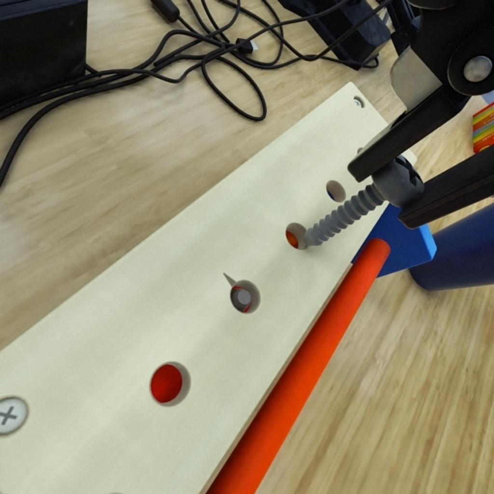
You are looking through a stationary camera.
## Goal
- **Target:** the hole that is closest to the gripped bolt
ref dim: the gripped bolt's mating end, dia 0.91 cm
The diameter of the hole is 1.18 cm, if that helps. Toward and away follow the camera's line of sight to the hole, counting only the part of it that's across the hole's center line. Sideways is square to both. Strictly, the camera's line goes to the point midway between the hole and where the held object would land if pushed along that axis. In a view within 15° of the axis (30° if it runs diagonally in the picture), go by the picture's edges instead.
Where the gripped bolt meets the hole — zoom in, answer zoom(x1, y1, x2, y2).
zoom(250, 170, 360, 280)
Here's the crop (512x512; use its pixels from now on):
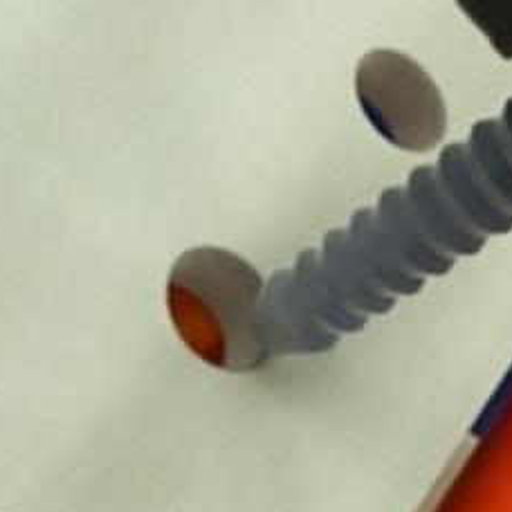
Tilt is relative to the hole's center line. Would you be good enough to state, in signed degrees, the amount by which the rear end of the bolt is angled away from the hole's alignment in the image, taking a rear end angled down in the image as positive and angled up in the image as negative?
-4°
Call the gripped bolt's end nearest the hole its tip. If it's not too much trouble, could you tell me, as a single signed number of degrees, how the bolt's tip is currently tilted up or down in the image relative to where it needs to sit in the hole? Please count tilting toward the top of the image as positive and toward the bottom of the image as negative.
-4°
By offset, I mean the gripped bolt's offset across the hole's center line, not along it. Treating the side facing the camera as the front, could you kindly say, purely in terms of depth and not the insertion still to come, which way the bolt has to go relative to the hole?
Toward the front
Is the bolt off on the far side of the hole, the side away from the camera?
Yes
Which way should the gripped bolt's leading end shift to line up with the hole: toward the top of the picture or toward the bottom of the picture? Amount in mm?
4.4 mm up
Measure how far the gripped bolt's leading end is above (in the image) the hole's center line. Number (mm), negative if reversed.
-4.4
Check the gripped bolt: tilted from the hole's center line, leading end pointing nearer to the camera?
Yes
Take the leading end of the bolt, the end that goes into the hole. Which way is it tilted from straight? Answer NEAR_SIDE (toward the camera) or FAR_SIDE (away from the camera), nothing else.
NEAR_SIDE
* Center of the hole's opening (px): x=222, y=307
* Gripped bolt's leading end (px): x=269, y=332
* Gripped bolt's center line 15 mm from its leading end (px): x=386, y=251
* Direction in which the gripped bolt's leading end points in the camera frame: [-0.56, 0.47, 0.68]
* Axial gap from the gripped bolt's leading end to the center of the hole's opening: 2.7 mm
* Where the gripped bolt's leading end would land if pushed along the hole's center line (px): x=253, y=342
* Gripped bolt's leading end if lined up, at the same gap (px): x=238, y=297
